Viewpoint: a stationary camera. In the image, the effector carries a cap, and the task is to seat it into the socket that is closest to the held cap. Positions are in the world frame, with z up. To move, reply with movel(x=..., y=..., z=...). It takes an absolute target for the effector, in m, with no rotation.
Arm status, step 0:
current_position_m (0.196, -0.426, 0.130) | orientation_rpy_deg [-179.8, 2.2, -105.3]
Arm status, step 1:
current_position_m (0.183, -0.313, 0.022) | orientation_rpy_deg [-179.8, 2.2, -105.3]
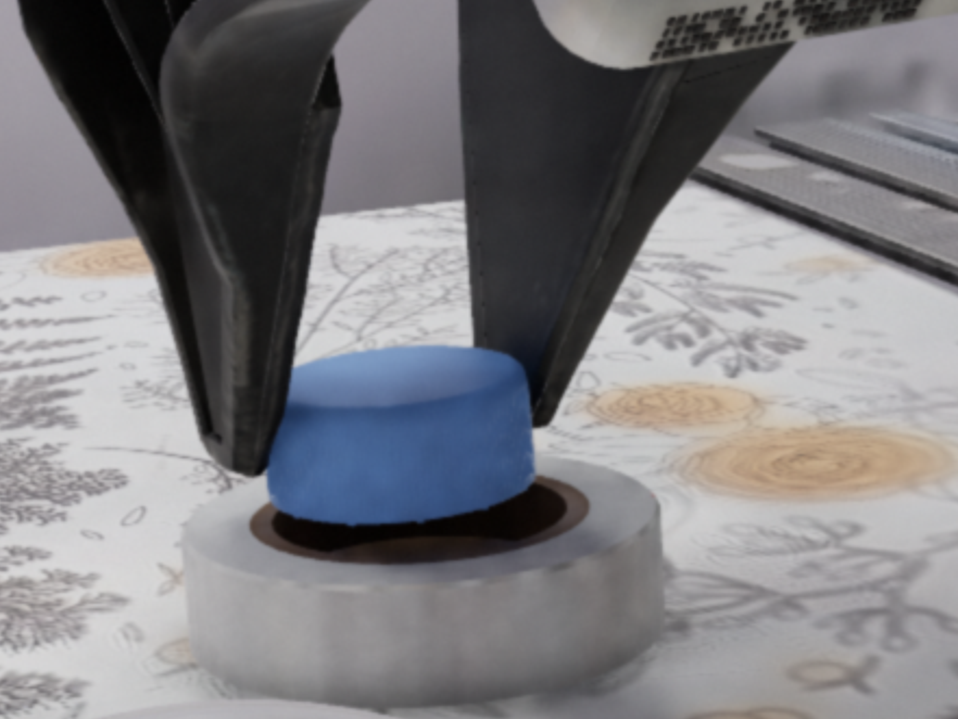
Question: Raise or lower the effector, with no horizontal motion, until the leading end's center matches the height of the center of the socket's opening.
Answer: movel(x=0.183, y=-0.313, z=0.019)
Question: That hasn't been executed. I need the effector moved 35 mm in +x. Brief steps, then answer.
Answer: Now at (0.183, -0.313, 0.022)
Move by (0.035, 0.000, 0.000)
x: 0.183 + 0.035 = 0.218
y: -0.313 + 0.000 = -0.313
z: 0.022 + 0.000 = 0.022
Answer: movel(x=0.218, y=-0.313, z=0.022)
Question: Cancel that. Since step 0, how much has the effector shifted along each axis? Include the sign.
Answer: (-0.013, 0.113, -0.108)
